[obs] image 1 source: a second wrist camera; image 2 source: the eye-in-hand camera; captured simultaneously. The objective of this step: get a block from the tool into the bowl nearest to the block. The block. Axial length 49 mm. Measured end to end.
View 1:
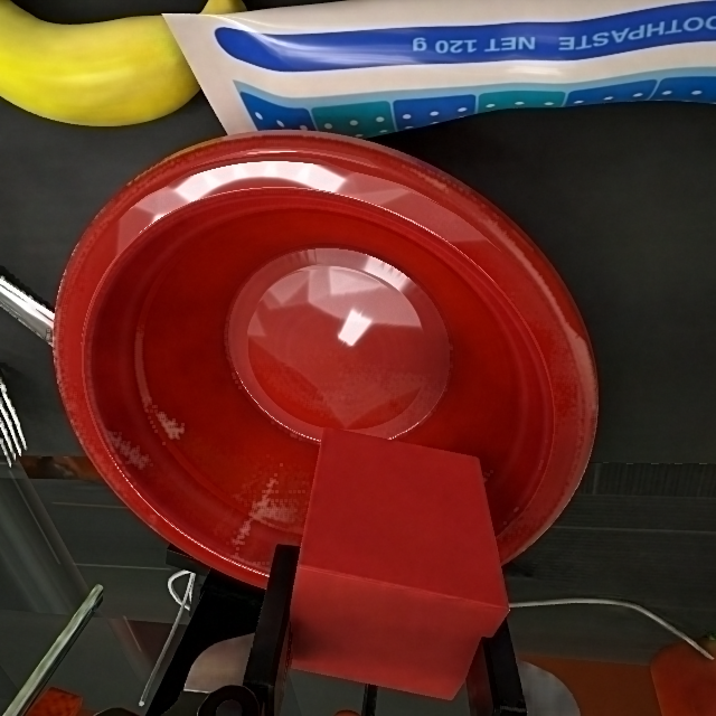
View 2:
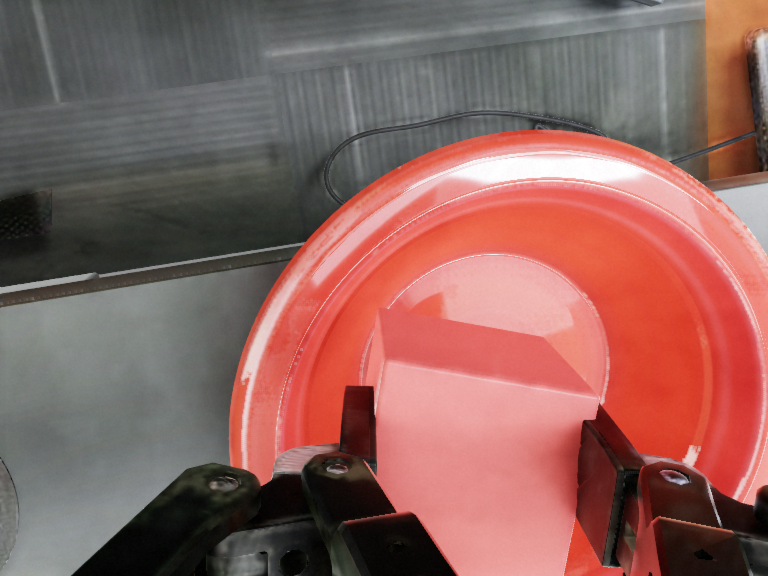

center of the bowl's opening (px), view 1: [304, 430]
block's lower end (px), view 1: [386, 493]
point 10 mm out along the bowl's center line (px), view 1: [296, 449]
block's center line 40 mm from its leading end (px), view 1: [383, 614]
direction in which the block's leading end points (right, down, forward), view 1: [0.07, -0.55, 0.83]
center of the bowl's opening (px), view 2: [533, 437]
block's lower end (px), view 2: [447, 402]
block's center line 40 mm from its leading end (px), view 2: [470, 459]
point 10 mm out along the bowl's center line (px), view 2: [545, 452]
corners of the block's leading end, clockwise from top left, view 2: [378, 306], [549, 337], [513, 493], [347, 465]
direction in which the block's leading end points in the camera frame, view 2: [-0.04, -0.16, 0.99]
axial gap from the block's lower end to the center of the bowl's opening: 7.1 mm
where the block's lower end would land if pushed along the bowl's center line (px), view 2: [441, 392]
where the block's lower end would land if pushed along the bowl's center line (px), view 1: [389, 478]
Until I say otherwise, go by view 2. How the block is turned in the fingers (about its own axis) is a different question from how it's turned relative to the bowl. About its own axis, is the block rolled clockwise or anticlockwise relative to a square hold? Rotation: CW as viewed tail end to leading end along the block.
clockwise
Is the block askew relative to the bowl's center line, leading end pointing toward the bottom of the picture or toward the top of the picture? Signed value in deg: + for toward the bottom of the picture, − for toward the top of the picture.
4.3
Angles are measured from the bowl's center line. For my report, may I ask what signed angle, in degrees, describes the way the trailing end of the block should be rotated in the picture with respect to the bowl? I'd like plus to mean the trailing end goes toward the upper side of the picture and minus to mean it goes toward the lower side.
-4.3°
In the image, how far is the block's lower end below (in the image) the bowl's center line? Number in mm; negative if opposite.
-15.7
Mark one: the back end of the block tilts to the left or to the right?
left
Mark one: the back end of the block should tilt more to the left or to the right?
right
